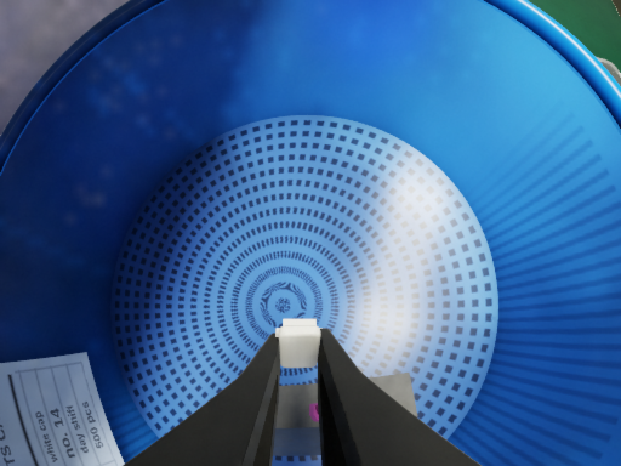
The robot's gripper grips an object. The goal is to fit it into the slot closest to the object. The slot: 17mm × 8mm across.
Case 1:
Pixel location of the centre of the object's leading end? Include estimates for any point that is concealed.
(298, 361)

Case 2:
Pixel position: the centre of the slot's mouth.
(332, 411)

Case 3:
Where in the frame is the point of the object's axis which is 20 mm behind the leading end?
(299, 332)

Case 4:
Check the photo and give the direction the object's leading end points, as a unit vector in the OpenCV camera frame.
[-0.05, 0.78, 0.62]

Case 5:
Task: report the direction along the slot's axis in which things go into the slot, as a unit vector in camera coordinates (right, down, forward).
[0.20, 0.85, 0.49]

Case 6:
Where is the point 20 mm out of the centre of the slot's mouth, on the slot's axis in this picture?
(324, 389)

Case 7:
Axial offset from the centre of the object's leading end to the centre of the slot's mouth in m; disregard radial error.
0.035 m

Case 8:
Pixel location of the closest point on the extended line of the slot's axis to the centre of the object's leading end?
(317, 367)

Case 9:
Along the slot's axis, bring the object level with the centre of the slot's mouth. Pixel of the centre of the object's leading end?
(316, 405)

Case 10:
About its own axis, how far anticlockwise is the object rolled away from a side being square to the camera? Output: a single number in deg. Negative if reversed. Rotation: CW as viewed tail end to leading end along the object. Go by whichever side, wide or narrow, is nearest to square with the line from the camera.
3

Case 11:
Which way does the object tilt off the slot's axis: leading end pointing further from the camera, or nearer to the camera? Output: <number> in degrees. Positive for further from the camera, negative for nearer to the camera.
13

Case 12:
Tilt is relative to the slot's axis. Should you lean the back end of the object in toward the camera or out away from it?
away

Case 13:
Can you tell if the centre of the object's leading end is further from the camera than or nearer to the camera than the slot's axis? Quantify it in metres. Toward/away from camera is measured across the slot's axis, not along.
Further, 0.006 m

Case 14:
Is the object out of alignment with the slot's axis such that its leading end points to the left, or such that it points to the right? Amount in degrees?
Left, 11°

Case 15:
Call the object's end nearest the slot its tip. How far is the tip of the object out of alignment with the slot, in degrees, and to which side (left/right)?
11 degrees, left
